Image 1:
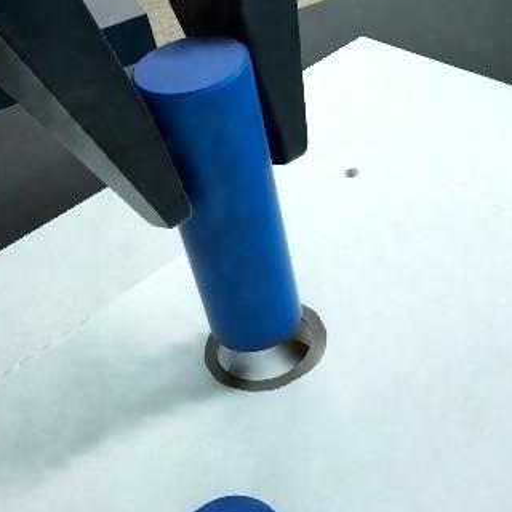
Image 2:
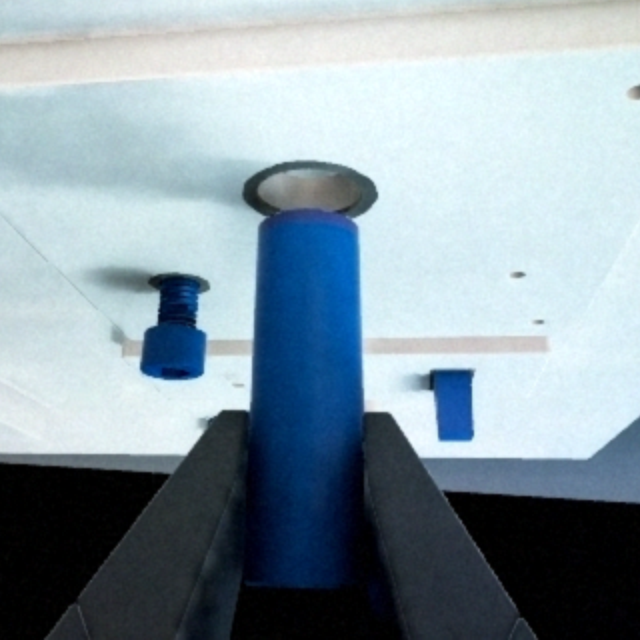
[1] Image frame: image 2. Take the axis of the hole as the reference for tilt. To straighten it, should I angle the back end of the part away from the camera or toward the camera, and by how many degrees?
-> Toward the camera, 2 degrees
